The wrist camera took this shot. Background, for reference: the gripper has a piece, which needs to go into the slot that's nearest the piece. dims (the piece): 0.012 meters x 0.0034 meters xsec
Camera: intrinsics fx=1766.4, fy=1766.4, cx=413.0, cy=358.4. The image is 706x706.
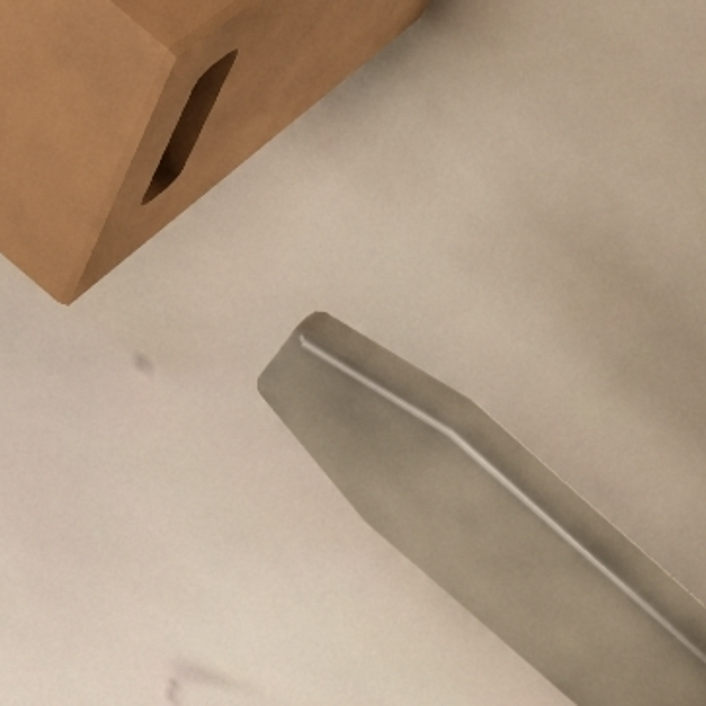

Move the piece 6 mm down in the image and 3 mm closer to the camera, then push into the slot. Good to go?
No. That move goes the wrong way. Tilt the piece's tail end 4 deg closer to the camera, pivoting on its leading end. Turn it 4 deg counterclockwise, as seen from its tail end. Move the piece 6 mm up in the image and 3 mm closer to the camera. Then guide it straight in.
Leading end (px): [282, 344]
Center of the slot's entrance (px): [188, 129]
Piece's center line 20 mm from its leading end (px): [533, 564]
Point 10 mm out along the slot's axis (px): [316, 238]
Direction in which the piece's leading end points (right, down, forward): [-0.75, -0.66, 0.00]
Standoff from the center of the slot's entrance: 12 mm
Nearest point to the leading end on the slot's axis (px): [345, 262]
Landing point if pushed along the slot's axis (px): [130, 215]
